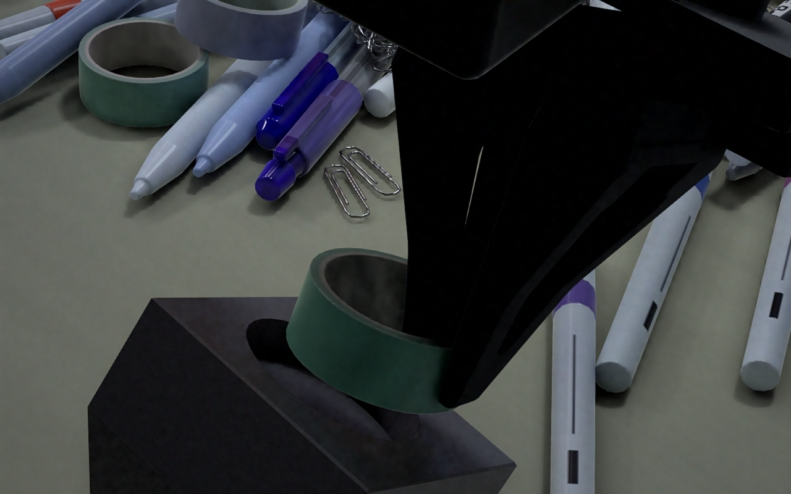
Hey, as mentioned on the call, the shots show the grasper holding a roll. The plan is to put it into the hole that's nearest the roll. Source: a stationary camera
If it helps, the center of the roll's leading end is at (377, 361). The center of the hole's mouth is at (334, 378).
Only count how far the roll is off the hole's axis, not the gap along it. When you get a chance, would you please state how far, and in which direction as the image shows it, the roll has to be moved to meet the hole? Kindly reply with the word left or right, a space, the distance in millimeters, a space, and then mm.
left 6 mm
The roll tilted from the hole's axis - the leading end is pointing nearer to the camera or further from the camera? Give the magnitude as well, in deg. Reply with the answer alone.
7° further
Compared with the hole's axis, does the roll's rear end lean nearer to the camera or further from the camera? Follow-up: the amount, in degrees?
7° nearer
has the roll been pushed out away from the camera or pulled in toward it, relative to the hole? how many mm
pulled in toward the camera, 6 mm
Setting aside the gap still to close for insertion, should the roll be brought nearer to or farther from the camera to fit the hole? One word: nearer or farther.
farther
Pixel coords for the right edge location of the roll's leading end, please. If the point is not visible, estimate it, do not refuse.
(465, 399)
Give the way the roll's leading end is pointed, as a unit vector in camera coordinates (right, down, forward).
[-0.33, 0.87, 0.37]
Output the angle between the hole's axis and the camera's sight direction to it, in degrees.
70
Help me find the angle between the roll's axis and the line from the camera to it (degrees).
65
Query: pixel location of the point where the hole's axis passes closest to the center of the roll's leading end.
(358, 339)
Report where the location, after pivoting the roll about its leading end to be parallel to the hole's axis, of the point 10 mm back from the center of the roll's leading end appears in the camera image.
(399, 325)
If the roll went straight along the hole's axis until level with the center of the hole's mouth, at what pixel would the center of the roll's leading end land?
(352, 399)
